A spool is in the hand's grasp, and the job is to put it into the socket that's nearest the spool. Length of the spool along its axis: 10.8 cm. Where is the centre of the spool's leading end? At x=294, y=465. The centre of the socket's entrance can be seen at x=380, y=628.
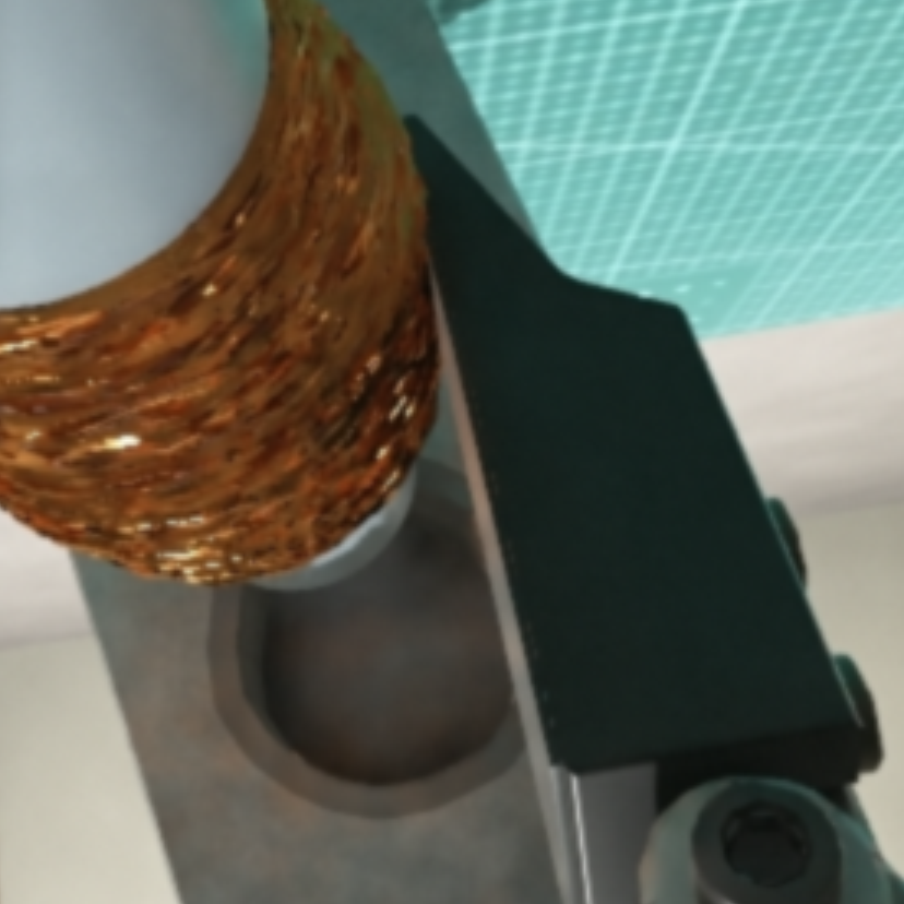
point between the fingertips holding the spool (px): x=175, y=188
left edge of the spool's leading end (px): x=174, y=469
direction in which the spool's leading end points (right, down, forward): [0.14, 0.38, 0.91]
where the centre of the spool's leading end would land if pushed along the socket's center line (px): x=299, y=478

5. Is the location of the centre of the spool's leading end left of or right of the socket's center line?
left

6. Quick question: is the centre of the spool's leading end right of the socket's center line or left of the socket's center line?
left

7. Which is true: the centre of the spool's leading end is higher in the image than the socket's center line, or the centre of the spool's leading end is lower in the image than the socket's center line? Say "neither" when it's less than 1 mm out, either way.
higher

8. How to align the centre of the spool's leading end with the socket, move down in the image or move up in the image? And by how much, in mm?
down, 15.4 mm

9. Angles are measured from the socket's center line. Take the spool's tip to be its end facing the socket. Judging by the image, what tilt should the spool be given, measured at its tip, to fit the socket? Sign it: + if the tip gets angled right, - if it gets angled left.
-3.7°

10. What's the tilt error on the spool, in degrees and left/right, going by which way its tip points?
3.7° right
